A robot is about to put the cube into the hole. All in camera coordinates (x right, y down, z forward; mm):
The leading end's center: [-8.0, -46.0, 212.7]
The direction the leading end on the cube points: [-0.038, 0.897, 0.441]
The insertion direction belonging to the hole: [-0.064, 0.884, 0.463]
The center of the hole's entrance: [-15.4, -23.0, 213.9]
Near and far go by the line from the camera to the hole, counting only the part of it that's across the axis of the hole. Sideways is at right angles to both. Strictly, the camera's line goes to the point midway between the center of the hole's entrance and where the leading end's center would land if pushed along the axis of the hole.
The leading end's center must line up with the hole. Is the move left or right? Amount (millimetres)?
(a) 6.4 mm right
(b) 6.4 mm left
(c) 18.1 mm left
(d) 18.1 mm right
b

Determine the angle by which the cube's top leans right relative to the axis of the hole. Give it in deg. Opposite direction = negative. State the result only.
-1

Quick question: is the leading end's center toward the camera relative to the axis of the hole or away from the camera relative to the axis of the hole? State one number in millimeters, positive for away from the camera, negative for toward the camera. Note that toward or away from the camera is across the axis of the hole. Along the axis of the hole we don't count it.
9.5

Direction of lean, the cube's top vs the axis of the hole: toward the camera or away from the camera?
away
